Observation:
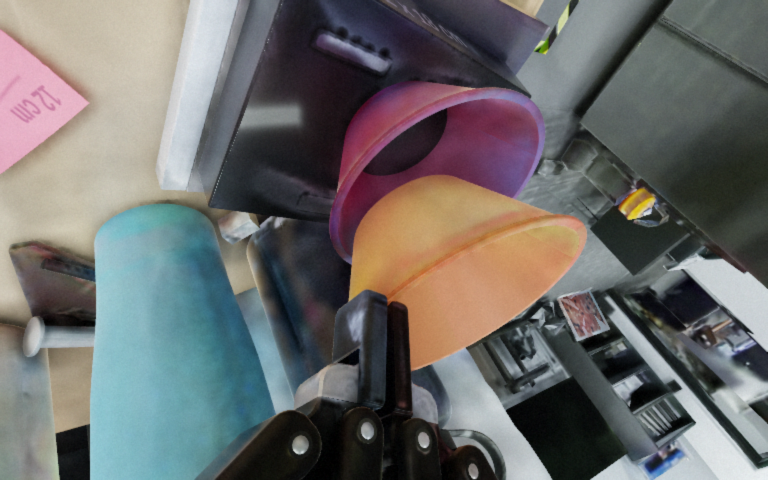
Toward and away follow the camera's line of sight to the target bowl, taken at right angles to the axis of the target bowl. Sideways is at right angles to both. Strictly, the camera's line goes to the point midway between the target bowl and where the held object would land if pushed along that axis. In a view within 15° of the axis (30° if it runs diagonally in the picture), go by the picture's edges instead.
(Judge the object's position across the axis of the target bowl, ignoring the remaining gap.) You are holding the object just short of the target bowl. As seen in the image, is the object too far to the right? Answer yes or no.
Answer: No

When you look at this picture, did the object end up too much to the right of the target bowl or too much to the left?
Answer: left
